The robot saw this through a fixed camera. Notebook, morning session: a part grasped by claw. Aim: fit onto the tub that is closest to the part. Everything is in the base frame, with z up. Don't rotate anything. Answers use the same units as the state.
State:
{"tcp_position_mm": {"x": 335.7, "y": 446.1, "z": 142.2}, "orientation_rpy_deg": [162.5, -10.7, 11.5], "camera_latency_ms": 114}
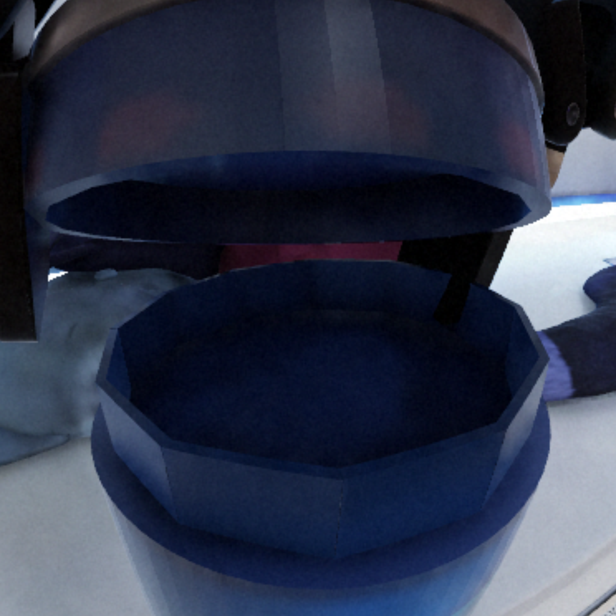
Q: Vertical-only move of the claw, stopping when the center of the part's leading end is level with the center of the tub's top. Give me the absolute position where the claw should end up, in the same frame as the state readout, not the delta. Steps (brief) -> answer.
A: Now at {"x": 335.7, "y": 446.1, "z": 142.2}
Move by {"x": 0.0, "y": 0.0, "z": -13.6}
x: 335.7 + 0.0 = 335.7
y: 446.1 + 0.0 = 446.1
z: 142.2 - 13.6 = 128.6
=> {"x": 335.7, "y": 446.1, "z": 128.6}
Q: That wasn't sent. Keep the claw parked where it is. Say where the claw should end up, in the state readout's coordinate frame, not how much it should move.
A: {"x": 335.7, "y": 446.1, "z": 142.2}
